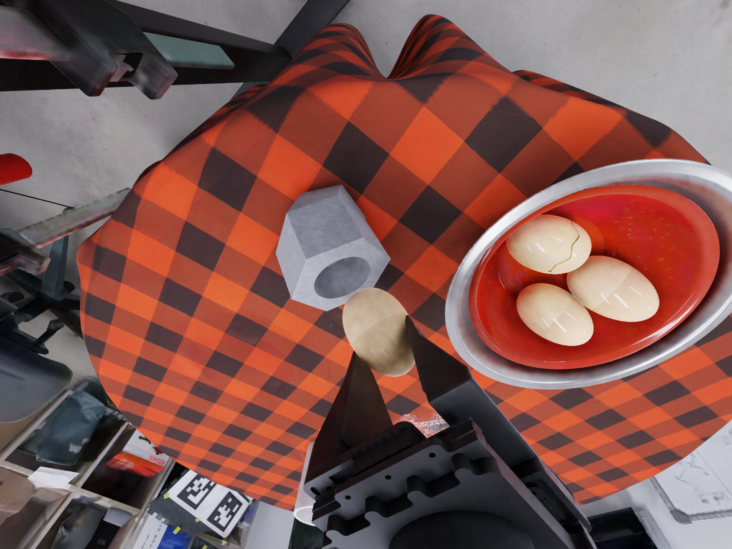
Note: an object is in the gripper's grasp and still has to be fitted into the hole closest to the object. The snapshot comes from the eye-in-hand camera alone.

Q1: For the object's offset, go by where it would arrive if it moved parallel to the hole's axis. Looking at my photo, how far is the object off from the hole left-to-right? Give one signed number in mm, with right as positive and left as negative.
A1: +4.2 mm
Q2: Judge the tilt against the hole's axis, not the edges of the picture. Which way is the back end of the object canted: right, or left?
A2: It's canted right.
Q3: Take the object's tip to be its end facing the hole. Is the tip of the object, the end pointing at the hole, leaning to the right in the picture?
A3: No
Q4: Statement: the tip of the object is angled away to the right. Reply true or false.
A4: false
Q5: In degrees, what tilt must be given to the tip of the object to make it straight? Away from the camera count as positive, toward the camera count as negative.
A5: +14°
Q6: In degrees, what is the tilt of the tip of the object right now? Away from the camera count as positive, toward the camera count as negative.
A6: -14°
